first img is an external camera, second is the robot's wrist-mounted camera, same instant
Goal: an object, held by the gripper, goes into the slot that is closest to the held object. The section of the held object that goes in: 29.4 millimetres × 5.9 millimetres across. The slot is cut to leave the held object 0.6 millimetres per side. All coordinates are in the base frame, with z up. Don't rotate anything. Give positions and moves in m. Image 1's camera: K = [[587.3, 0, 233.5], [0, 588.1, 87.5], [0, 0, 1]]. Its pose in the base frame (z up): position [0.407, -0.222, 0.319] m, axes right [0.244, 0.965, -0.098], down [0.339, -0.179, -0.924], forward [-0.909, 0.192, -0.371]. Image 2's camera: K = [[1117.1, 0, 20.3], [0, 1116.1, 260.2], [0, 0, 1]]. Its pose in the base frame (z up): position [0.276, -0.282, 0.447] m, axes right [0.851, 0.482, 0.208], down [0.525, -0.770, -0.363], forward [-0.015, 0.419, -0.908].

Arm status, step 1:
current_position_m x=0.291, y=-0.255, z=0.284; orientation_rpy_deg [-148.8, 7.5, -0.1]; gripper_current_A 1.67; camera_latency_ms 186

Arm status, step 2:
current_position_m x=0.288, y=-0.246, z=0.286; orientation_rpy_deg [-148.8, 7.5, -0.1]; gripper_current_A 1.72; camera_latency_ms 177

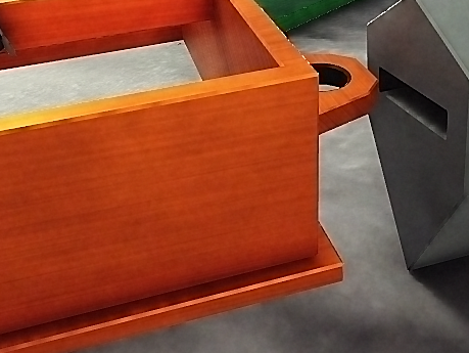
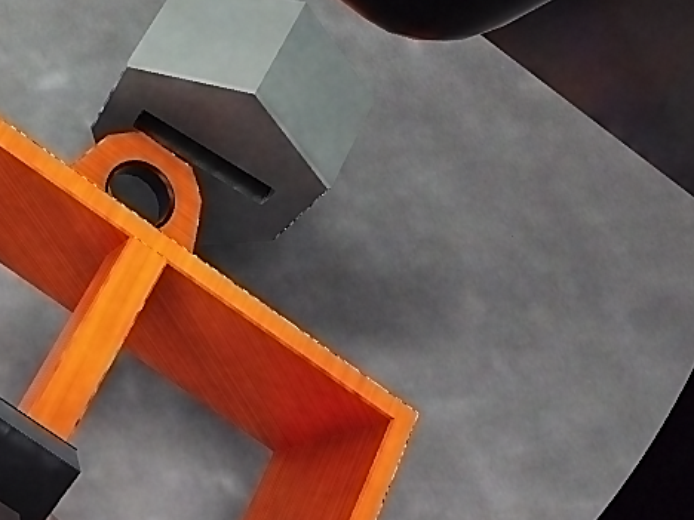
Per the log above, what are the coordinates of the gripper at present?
x=0.288, y=-0.246, z=0.286
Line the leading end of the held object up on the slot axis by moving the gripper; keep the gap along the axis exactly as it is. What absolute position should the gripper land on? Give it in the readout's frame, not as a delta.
x=0.296, y=-0.246, z=0.282
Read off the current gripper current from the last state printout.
1.72 A
